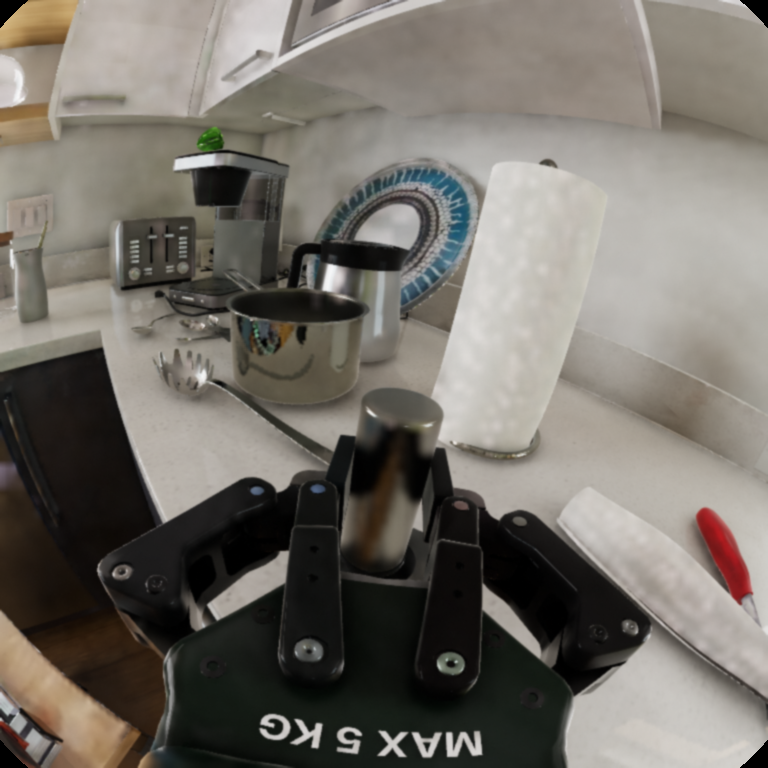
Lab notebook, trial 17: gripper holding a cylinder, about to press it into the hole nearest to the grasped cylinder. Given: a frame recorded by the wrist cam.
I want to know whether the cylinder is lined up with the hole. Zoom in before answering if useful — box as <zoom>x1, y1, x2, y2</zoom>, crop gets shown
<zoom>240, 370, 550, 680</zoom>
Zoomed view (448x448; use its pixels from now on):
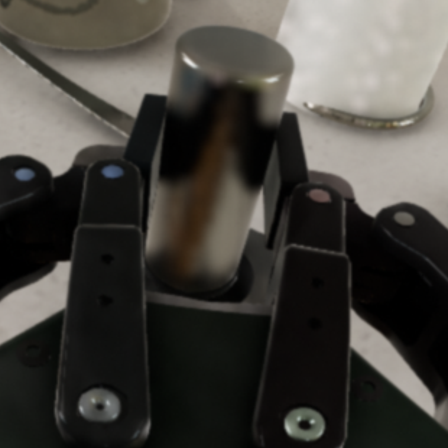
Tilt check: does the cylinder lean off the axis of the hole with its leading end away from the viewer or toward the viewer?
Toward
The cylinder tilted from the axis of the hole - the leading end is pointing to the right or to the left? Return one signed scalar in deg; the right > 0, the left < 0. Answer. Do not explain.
-1
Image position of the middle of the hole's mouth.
(205, 272)
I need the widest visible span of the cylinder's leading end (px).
97
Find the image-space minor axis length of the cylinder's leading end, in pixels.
69
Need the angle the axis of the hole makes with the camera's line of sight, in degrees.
38
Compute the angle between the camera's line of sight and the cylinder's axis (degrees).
42
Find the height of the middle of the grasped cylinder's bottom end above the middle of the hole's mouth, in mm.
3.5
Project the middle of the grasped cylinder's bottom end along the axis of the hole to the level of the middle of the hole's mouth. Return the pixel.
(189, 269)
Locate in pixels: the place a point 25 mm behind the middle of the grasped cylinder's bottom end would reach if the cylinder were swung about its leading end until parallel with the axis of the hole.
(199, 214)
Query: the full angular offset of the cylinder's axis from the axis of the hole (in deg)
4
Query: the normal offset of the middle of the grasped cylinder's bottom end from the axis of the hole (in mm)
5.8
